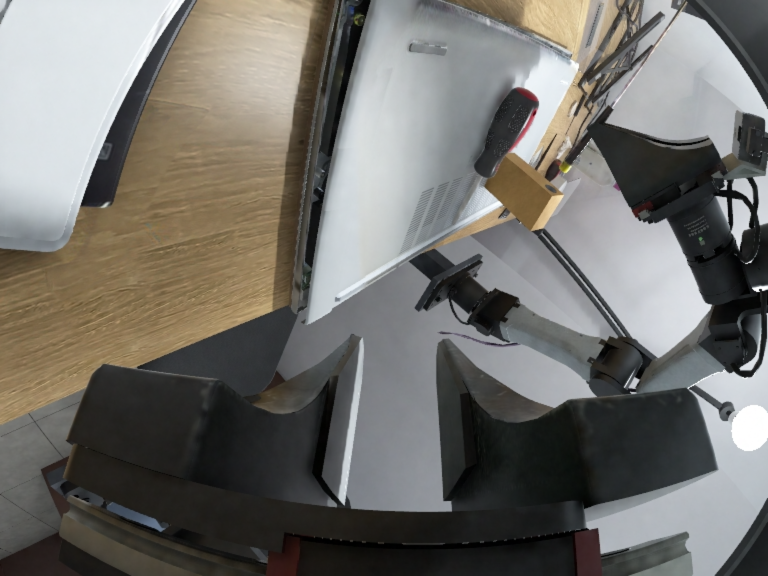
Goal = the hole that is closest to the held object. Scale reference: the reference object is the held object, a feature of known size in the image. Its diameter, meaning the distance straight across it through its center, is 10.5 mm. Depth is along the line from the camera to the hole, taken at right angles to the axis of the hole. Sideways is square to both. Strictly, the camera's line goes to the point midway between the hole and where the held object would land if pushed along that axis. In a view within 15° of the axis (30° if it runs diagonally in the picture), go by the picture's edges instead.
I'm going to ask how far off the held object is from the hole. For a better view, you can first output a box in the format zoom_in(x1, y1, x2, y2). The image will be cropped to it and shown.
zoom_in(510, 110, 610, 210)
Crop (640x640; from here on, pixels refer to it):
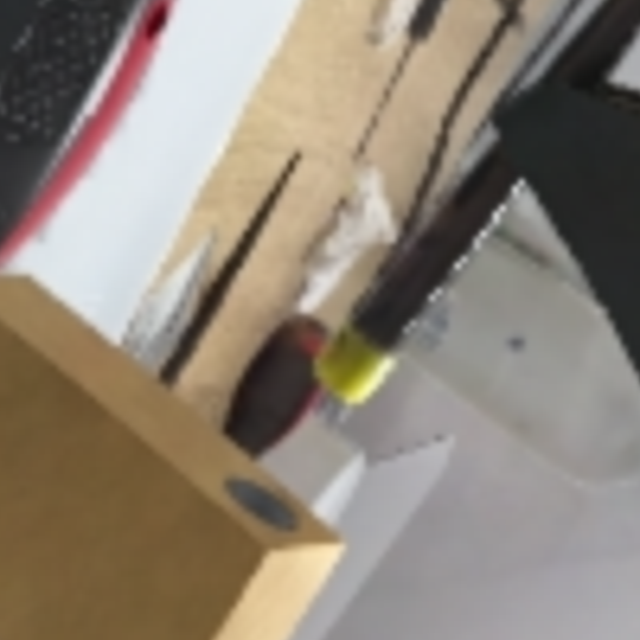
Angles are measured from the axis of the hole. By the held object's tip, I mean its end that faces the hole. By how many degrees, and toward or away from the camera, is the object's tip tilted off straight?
5 degrees, away from the camera.
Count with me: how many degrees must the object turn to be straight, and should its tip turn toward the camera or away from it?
5 degrees, toward the camera.
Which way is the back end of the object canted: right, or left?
It's canted right.
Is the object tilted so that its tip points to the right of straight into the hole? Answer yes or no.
no
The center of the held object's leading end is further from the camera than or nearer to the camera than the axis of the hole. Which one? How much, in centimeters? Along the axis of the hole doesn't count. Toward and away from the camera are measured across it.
Unclear from this view: somewhere between 0.60 cm nearer and 0.70 cm further. I'd look again from closer, or from another side.
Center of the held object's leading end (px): (335, 384)
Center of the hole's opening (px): (262, 503)
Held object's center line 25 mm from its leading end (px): (423, 273)
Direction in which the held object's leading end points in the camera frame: [-0.30, 0.52, 0.80]
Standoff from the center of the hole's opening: 2.36 cm
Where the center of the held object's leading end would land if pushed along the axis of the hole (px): (268, 499)
